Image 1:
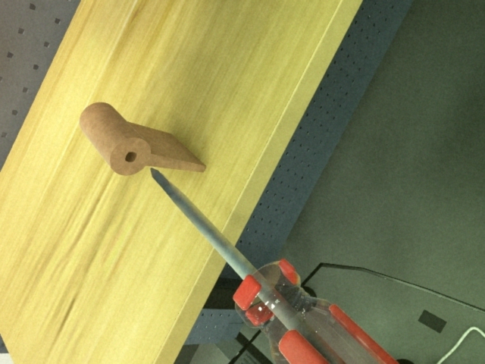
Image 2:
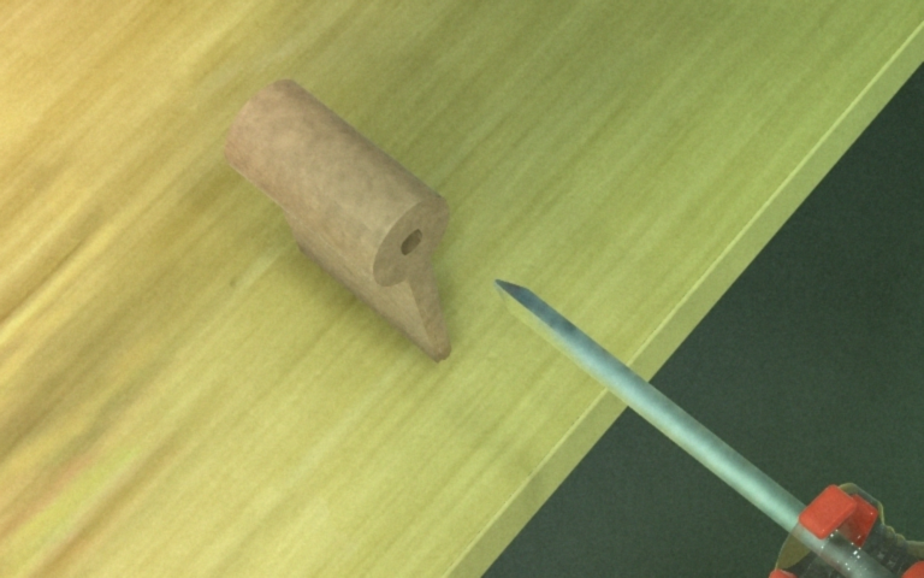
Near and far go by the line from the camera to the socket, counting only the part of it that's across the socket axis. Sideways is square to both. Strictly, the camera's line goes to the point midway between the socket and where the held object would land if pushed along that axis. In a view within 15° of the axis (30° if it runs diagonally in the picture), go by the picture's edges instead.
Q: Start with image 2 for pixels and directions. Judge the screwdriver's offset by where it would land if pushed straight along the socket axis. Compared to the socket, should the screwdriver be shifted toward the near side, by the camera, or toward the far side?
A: Toward the near side, 1 mm.
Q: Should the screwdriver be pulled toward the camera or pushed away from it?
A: pulled
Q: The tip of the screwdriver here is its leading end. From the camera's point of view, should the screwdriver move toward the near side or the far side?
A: Toward the near side.
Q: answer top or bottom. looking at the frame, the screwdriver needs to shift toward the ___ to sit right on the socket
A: bottom
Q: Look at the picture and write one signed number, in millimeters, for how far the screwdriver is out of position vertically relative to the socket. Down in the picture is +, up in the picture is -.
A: -4 mm
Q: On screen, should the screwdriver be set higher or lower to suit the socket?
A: lower
